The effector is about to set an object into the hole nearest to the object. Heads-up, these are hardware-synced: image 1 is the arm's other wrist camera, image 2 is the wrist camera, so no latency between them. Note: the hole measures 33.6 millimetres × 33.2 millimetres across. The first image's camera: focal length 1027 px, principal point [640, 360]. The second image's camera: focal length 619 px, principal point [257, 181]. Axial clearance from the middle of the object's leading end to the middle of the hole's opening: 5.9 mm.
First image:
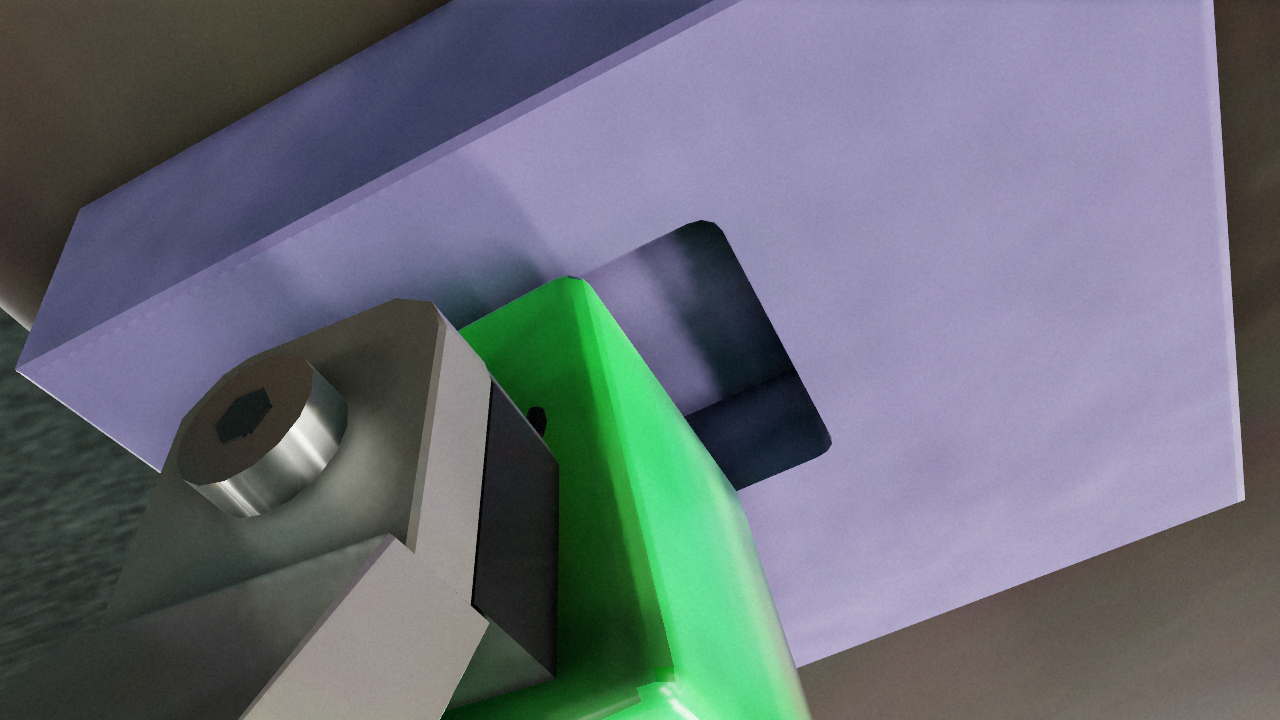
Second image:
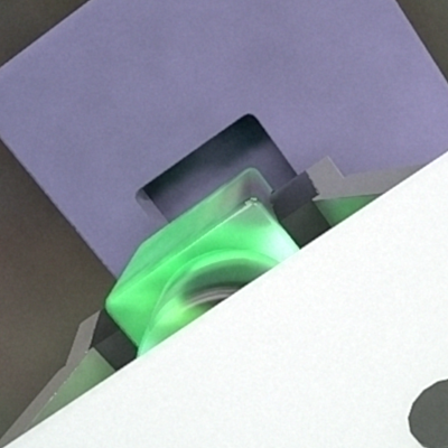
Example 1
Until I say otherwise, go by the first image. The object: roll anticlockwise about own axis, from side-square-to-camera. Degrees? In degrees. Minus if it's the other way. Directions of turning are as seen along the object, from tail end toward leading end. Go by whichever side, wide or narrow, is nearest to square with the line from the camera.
+28

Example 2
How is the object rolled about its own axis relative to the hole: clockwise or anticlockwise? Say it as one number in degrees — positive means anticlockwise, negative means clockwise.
+1

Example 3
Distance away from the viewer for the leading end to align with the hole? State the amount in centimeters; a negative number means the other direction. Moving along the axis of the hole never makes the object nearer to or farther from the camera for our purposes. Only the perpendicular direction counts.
+0.16

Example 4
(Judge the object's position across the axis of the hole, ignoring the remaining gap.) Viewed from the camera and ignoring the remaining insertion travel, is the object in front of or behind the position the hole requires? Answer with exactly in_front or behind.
in_front

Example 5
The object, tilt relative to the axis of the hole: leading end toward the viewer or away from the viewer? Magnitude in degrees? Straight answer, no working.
2 degrees away

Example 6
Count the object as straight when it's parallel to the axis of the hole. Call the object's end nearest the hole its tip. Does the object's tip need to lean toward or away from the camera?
It needs to lean toward the camera.

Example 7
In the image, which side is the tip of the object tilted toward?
Left

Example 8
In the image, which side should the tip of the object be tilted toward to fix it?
Right

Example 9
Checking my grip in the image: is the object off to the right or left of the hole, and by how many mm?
Left, 10.3 mm

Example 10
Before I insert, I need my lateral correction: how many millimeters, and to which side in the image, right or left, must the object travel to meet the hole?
10.3 mm, right
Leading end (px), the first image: [503, 474]
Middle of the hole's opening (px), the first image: [615, 419]
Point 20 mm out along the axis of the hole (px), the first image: [649, 608]
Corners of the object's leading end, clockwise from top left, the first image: [216, 452], [575, 258], [745, 493], [451, 633]
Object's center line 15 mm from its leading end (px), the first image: [520, 622]
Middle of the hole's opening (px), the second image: [234, 210]
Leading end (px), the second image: [237, 261]
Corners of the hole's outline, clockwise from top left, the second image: [131, 194], [250, 108], [333, 225], [218, 305]
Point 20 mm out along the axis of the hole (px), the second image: [236, 234]
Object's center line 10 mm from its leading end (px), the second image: [236, 276]
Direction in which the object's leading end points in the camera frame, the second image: [-0.02, -0.18, 0.98]
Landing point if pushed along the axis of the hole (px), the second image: [236, 253]
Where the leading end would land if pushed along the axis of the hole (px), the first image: [499, 423]

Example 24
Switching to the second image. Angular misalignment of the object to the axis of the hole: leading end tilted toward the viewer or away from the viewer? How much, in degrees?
2 degrees away

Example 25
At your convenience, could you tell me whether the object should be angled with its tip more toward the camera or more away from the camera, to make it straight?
Toward
